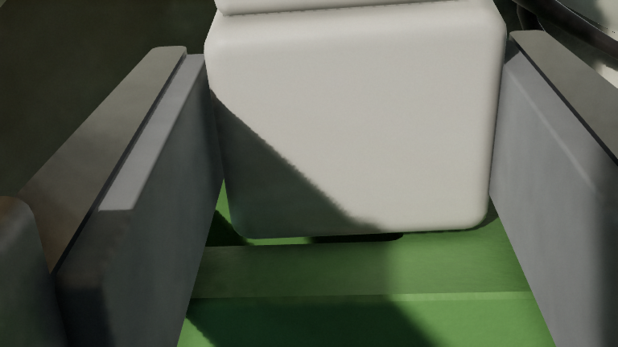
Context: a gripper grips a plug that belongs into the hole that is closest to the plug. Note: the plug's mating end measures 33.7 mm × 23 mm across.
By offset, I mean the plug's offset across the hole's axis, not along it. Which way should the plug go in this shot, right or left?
It should go left.

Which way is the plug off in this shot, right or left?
It's off to the right.

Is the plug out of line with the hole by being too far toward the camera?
Yes

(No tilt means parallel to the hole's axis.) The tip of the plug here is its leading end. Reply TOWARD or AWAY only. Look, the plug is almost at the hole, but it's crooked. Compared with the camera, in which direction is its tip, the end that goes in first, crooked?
AWAY

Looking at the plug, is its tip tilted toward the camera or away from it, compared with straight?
away

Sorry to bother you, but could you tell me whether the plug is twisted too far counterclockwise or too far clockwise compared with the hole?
Counterclockwise

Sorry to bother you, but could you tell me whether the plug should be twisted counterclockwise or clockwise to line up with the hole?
Clockwise
